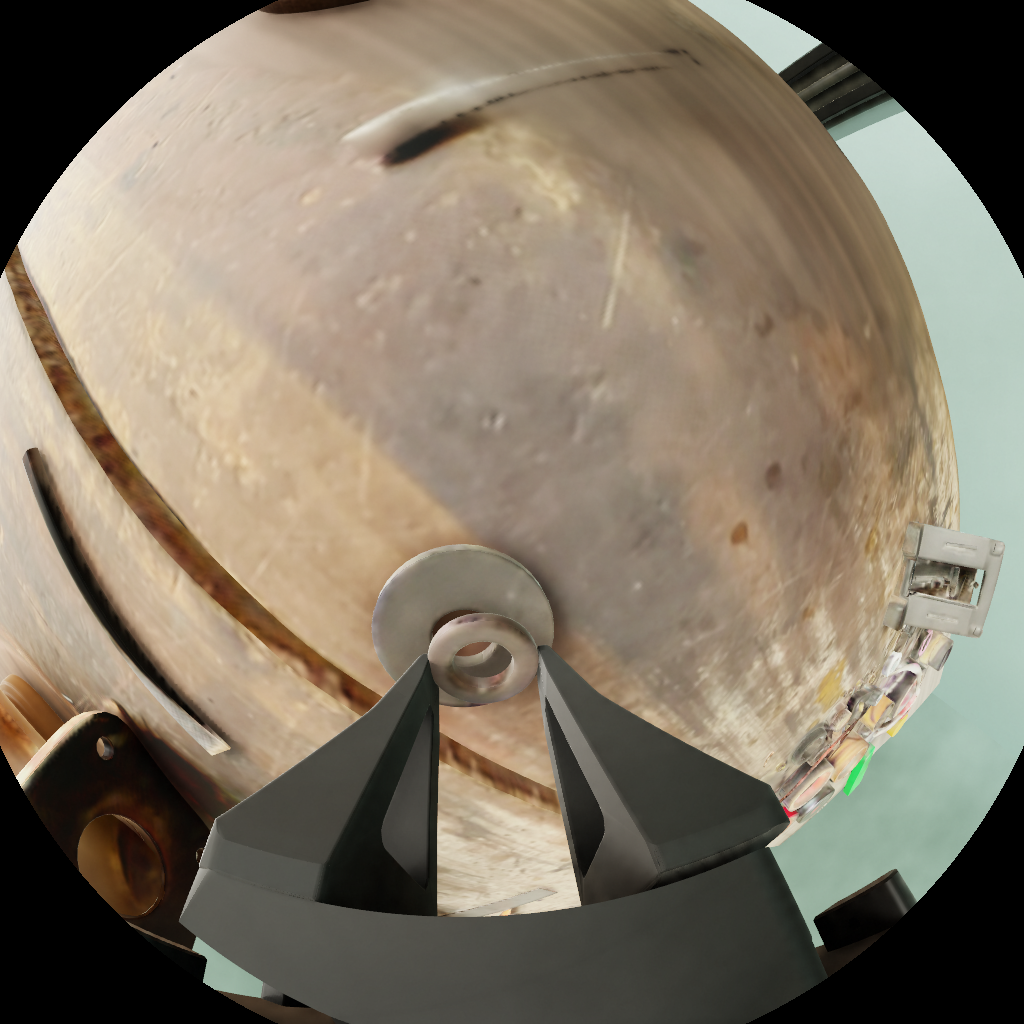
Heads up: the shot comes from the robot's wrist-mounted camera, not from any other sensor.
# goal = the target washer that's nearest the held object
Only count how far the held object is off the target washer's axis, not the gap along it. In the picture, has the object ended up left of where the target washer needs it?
No

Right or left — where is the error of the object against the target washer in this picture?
Right

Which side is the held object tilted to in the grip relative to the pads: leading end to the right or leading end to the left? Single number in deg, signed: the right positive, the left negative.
0

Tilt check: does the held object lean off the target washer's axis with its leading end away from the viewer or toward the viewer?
Toward

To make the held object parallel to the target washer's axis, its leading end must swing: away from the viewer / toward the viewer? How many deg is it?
Away, 6°

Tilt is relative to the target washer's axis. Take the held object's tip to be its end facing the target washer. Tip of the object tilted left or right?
Right

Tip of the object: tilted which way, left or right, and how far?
4° to the right

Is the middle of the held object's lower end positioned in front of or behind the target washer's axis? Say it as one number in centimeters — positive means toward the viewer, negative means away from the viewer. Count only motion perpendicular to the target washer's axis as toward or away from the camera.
-0.1

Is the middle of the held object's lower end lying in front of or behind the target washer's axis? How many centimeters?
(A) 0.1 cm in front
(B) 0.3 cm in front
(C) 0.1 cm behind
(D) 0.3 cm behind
C

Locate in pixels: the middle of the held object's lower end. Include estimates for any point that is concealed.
[482, 656]

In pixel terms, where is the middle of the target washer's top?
[464, 639]

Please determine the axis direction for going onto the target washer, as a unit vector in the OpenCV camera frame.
[-0.15, -0.26, 0.95]

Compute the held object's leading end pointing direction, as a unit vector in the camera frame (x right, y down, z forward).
[-0.09, -0.36, 0.93]

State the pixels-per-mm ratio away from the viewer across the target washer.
2.8

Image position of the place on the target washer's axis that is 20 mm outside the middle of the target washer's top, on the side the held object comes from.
[468, 683]

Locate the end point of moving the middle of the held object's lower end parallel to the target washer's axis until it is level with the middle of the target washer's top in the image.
[480, 641]

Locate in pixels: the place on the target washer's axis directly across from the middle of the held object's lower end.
[465, 654]
